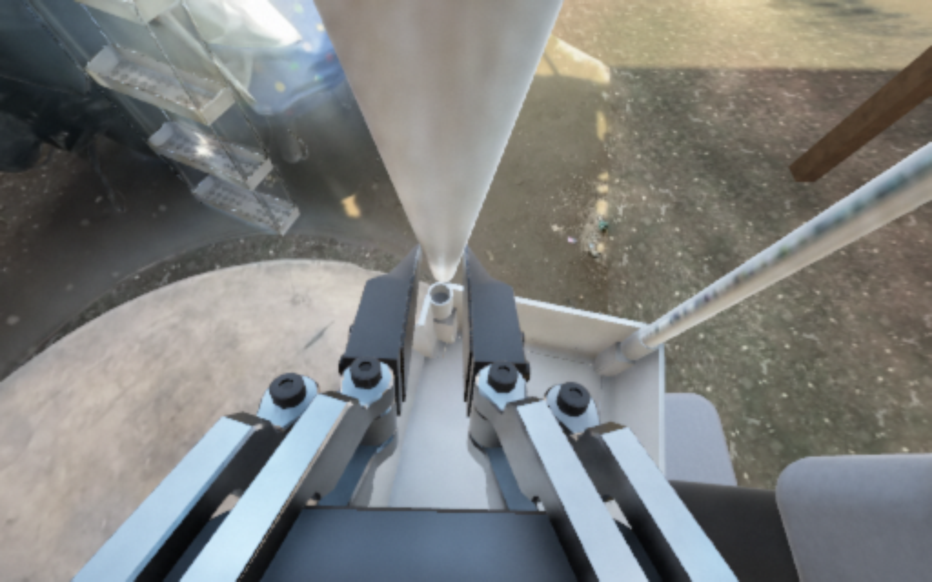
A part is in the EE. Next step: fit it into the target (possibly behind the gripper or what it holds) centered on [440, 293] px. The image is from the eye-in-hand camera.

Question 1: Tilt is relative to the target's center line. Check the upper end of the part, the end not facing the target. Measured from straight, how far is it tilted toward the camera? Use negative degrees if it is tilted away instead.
22°
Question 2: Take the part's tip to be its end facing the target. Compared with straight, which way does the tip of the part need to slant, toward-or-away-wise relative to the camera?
Toward the camera
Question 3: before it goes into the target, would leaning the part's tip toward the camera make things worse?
no
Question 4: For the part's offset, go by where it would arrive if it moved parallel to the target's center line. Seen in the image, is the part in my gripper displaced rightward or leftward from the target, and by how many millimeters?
Rightward, 2.5 mm
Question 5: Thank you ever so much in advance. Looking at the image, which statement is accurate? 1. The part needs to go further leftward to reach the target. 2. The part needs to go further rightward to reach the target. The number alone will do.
1
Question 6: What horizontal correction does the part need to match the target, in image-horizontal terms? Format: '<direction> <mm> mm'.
left 2.5 mm
